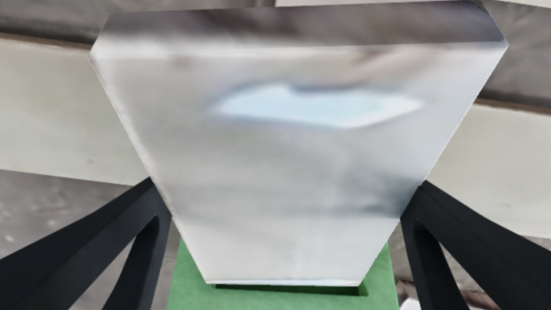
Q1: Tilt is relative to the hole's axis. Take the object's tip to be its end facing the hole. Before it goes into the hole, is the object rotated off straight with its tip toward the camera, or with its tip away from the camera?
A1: It's rotated with its tip away from the camera.

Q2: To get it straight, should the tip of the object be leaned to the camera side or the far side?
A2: Lean it 2° to the camera side.

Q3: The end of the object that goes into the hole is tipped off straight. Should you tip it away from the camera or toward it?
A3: toward

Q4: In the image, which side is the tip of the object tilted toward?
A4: Right

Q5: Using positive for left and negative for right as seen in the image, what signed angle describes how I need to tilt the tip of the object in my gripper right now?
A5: 3°

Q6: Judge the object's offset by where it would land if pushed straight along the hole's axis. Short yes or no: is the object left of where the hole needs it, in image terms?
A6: Yes
